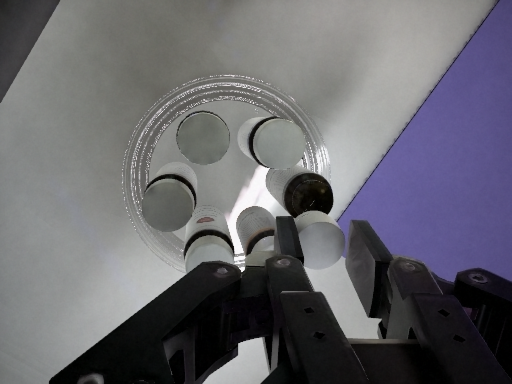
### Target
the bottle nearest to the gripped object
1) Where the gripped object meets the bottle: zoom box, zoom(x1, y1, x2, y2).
zoom(250, 120, 410, 280)
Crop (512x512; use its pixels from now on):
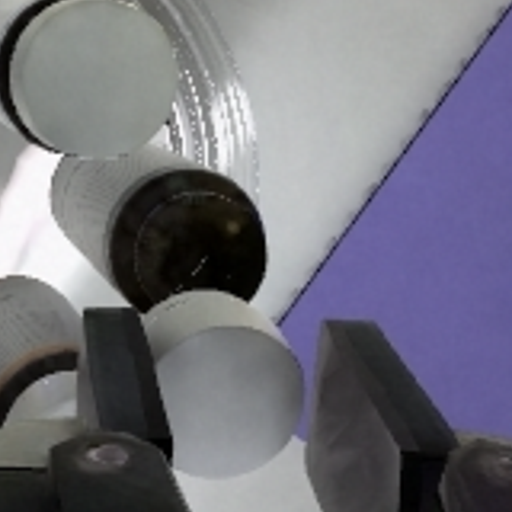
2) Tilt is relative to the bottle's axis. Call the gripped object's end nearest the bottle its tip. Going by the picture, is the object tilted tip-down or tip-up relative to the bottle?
tip-up
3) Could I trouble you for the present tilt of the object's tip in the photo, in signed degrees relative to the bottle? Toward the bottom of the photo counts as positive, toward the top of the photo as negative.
-8°
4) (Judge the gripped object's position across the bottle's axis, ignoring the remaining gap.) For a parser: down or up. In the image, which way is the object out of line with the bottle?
down
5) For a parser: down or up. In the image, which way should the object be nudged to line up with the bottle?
up
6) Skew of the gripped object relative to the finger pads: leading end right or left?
left
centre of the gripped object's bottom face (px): (198, 361)
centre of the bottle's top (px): (205, 260)
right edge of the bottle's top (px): (268, 258)
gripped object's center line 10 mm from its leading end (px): (216, 392)
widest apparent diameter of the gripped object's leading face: 155 px
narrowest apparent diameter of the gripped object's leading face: 138 px
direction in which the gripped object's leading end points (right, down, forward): [-0.11, -0.30, 0.95]
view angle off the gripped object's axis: 27°
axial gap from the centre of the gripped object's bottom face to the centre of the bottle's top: 12.5 mm
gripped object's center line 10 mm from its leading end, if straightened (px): (218, 382)
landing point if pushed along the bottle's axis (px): (174, 338)
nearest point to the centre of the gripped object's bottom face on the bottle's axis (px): (230, 278)
